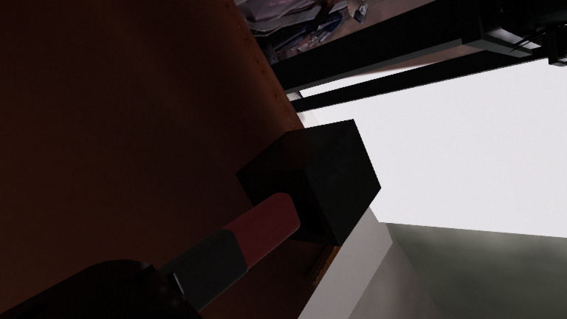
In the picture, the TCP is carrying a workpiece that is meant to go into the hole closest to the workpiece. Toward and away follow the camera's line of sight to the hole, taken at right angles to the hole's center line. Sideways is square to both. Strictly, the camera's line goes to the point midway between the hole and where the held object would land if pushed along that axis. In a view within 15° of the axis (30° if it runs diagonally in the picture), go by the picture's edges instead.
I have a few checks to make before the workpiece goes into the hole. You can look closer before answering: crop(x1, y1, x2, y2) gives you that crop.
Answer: crop(160, 79, 400, 319)
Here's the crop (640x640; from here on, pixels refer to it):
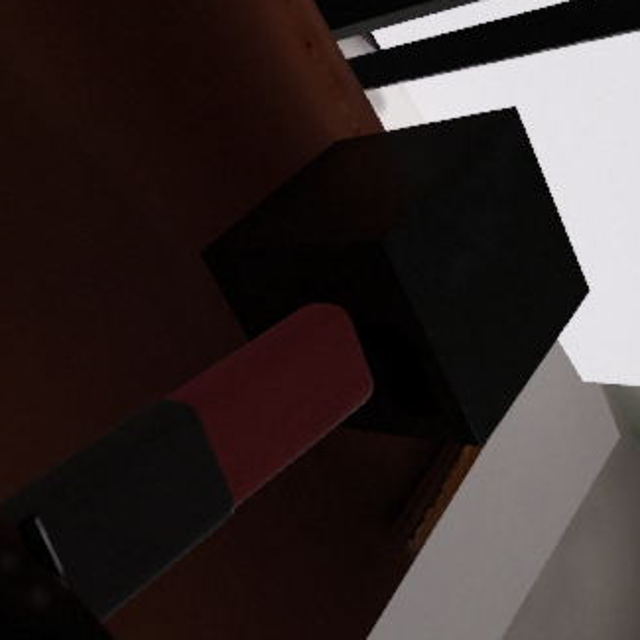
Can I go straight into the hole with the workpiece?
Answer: Not yet. Tilt the workpiece's rear end 8.0 deg right and 2.4 deg farther from the camera, pivoting on its leading end. Move the workpiece 10.8 mm right and 3.1 mm farther from the camera. Then guide it straight in.
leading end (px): (347, 343)
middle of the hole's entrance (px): (400, 371)
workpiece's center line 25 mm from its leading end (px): (249, 418)
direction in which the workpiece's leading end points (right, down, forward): [0.67, -0.41, 0.62]
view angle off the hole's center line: 56.0 deg
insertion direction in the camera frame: [0.58, -0.53, 0.62]
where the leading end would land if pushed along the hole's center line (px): (363, 326)
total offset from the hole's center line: 11.2 mm
